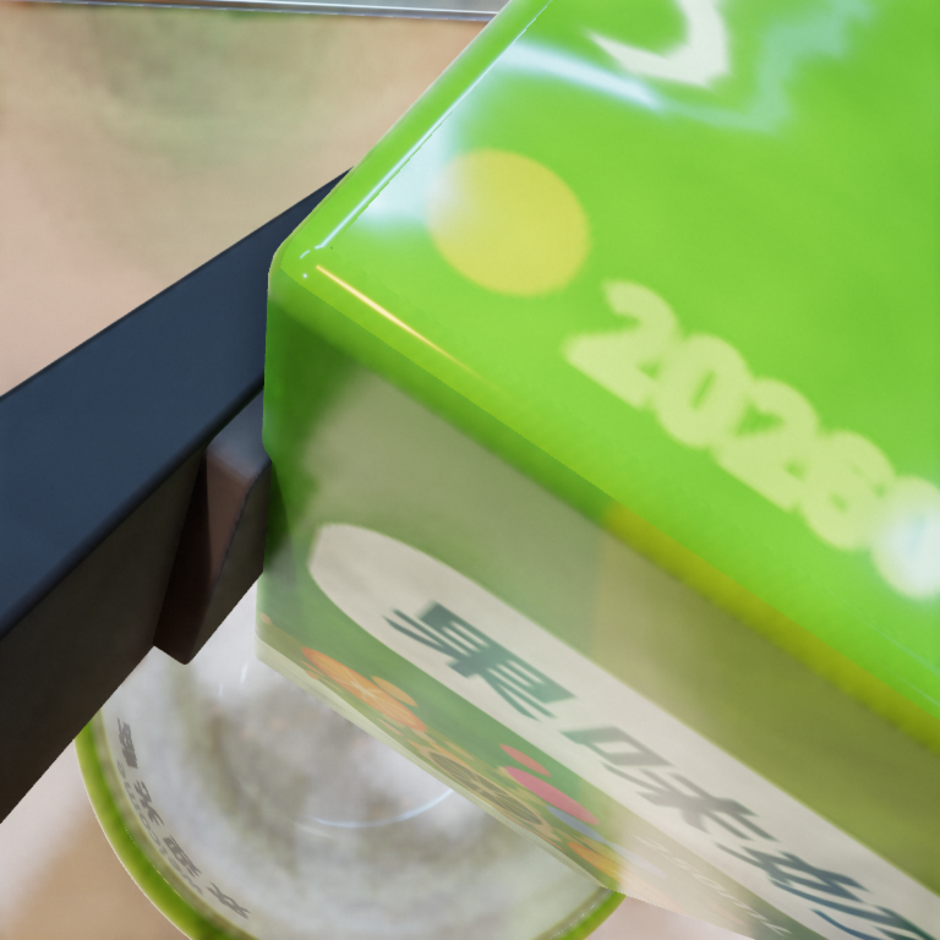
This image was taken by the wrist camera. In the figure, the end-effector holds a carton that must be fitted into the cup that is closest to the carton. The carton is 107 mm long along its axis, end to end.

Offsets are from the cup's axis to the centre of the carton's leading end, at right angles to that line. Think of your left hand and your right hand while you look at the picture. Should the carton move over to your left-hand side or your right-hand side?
It should move over to the left-hand side.

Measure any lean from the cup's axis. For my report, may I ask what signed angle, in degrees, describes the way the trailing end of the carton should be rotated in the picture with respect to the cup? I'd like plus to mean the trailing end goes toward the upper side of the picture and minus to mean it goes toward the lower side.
+8°

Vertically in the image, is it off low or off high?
Low

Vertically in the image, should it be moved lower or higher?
Higher

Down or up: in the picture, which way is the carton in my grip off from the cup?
down
